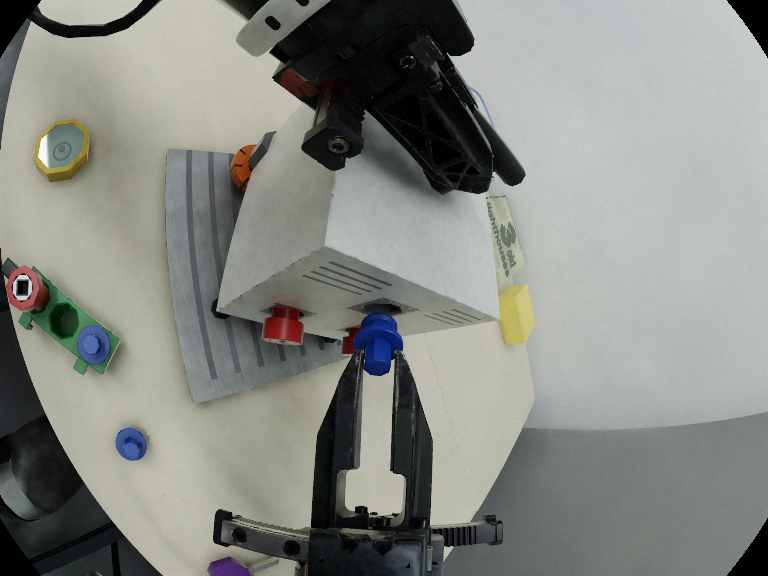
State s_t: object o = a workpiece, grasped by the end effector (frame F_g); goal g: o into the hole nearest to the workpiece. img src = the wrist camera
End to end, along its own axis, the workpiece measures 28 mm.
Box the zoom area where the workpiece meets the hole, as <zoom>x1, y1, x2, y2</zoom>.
<zoom>320, 280, 430, 390</zoom>
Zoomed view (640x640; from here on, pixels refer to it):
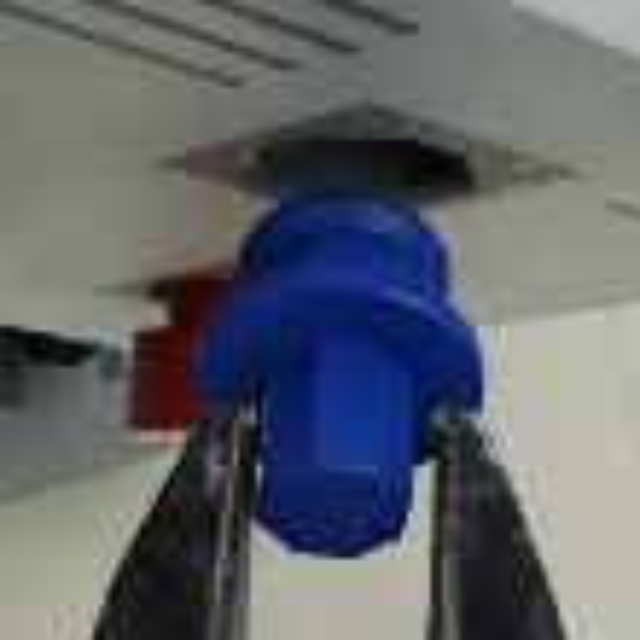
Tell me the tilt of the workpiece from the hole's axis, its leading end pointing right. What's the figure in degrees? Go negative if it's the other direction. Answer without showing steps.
0
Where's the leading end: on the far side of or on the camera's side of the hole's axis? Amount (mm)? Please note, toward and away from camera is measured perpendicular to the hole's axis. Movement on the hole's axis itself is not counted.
Camera's side, 2.0 mm
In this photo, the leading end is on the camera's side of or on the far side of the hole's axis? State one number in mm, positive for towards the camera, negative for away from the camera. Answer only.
2.0
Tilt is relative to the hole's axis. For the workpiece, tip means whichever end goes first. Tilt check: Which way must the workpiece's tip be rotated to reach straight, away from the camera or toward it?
The tip must be rotated 34° toward the camera.
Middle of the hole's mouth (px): [358, 168]
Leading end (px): [343, 256]
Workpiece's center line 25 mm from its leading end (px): [334, 483]
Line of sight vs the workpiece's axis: 43°
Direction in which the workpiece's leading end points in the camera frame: [0.02, -0.59, 0.81]
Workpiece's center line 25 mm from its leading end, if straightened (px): [332, 552]
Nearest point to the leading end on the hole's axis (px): [355, 262]
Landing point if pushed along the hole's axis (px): [347, 161]
